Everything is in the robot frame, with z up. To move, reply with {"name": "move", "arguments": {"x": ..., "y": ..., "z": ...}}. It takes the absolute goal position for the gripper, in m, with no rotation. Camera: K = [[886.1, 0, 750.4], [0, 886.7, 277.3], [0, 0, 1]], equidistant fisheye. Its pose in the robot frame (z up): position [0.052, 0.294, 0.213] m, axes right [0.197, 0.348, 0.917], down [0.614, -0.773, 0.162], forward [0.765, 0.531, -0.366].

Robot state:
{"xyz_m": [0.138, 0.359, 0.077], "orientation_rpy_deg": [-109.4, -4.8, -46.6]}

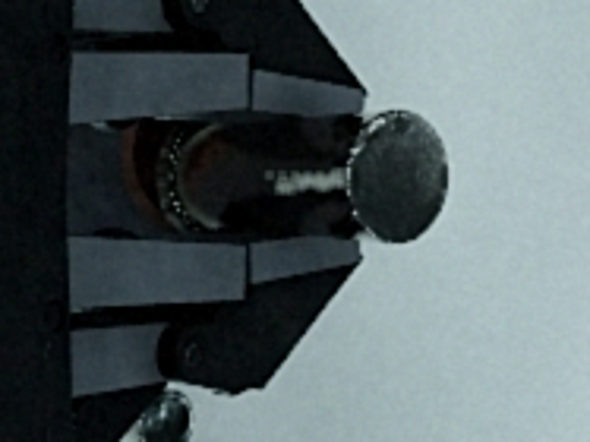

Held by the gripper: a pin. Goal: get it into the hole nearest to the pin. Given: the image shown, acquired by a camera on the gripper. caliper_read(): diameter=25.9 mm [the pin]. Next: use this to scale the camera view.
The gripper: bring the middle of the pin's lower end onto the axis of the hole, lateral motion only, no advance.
{"name": "move", "arguments": {"x": 0.132, "y": 0.361, "z": 0.077}}
